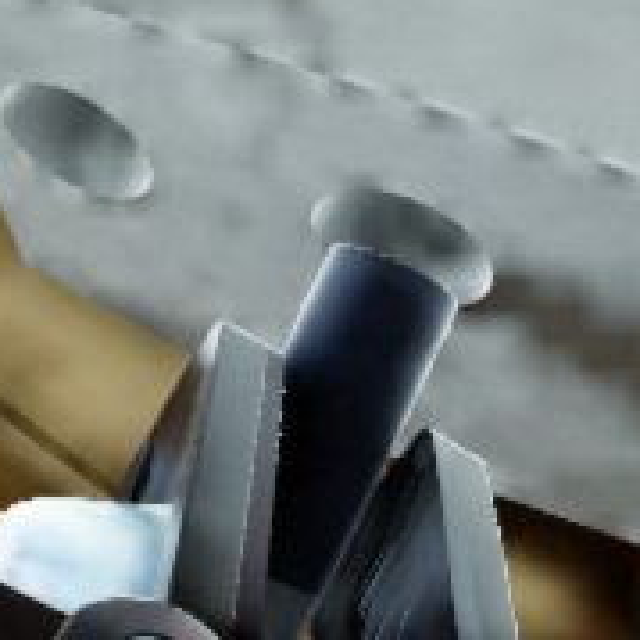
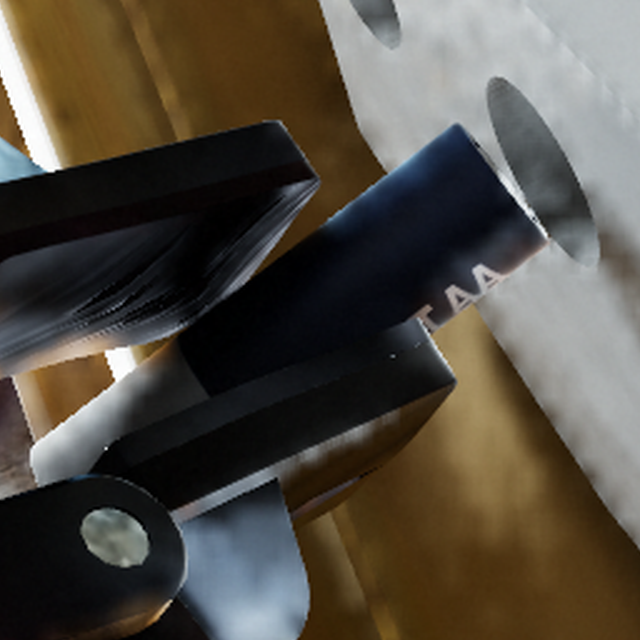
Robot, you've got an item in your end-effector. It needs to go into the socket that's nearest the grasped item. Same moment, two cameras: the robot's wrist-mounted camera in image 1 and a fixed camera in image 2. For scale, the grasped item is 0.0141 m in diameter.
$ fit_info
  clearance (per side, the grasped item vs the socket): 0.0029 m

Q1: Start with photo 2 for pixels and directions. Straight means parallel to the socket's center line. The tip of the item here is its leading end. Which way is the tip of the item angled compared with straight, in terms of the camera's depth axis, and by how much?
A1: Toward the camera, 16°

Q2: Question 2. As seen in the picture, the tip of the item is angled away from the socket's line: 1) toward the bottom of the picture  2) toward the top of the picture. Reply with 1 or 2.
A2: 2

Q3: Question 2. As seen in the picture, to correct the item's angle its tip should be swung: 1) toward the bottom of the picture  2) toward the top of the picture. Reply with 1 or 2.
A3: 1

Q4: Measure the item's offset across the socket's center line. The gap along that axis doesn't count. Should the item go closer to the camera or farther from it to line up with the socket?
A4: Farther

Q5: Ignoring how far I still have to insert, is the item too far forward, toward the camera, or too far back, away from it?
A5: It's too far forward.

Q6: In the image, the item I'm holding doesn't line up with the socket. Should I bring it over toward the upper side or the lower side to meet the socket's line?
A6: lower

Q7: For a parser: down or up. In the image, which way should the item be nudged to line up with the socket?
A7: down
